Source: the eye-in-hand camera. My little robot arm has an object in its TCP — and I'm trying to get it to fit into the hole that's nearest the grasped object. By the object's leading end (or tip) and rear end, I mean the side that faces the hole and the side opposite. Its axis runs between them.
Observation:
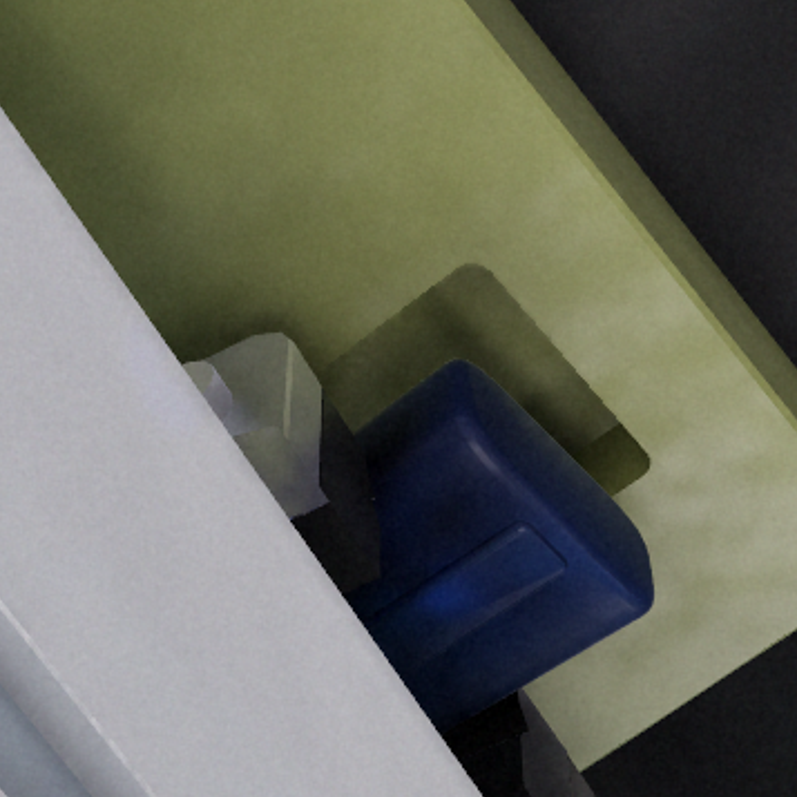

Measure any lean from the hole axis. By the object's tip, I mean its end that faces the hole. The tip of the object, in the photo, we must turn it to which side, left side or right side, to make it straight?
left
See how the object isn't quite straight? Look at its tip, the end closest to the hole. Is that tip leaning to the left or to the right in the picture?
Right
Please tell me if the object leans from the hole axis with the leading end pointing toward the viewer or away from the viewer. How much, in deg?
5° away
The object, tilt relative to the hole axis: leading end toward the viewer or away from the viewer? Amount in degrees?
5° away
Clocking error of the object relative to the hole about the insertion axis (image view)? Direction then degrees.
CCW 6 deg
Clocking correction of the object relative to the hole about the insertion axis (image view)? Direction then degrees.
CW 6 deg
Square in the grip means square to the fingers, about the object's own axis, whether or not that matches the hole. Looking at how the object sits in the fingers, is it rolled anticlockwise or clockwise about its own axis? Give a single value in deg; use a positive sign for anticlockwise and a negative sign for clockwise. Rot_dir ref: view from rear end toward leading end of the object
13
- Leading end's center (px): (386, 553)
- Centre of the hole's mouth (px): (373, 503)
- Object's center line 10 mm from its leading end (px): (380, 624)
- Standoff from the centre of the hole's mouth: 6.9 mm
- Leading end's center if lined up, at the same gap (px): (388, 551)
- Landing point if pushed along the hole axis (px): (371, 505)
